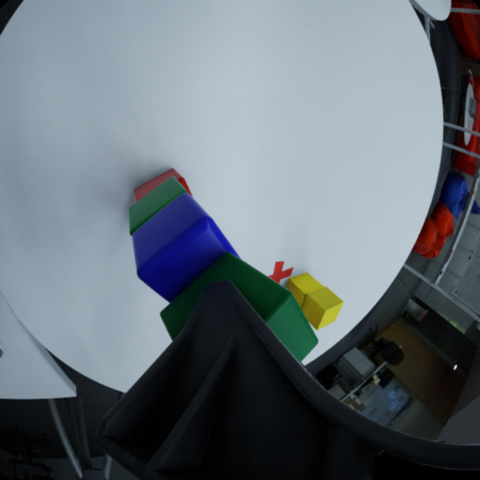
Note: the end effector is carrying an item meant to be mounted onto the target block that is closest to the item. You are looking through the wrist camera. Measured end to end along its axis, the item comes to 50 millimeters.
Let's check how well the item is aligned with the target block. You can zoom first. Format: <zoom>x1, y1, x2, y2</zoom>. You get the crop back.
<zoom>110, 200, 300, 390</zoom>
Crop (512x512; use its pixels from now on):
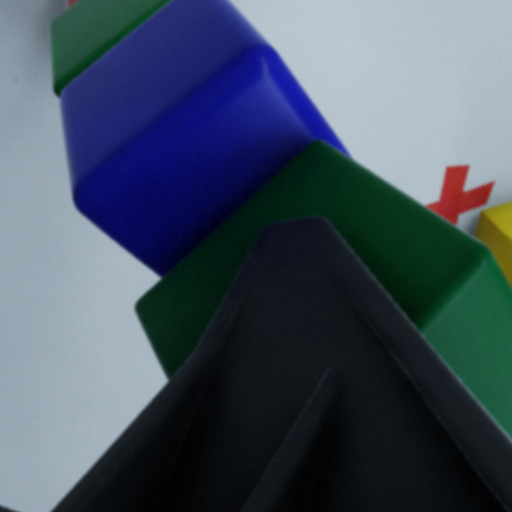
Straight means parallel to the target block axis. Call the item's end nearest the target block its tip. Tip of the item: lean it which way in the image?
Right
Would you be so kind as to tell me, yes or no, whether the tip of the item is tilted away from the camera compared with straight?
Yes
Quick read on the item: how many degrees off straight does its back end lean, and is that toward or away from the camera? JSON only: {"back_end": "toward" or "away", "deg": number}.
{"back_end": "toward", "deg": 9}
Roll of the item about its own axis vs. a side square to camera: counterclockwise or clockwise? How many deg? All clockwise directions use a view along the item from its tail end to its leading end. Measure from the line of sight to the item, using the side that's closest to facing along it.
Counterclockwise, 3°
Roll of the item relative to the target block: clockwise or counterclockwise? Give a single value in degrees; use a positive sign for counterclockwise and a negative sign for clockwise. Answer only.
-1
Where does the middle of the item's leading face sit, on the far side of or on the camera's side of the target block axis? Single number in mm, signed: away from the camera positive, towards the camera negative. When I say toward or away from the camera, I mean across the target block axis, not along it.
20.1
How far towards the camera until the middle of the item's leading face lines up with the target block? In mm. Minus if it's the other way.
20.1
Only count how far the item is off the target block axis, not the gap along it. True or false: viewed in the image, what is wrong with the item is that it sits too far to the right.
True
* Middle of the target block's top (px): (238, 204)
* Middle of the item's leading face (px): (289, 287)
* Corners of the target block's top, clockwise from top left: (76, 208), (269, 54), (373, 198), (217, 318)
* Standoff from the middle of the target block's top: 8.6 mm
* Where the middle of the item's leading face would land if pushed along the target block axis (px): (274, 262)
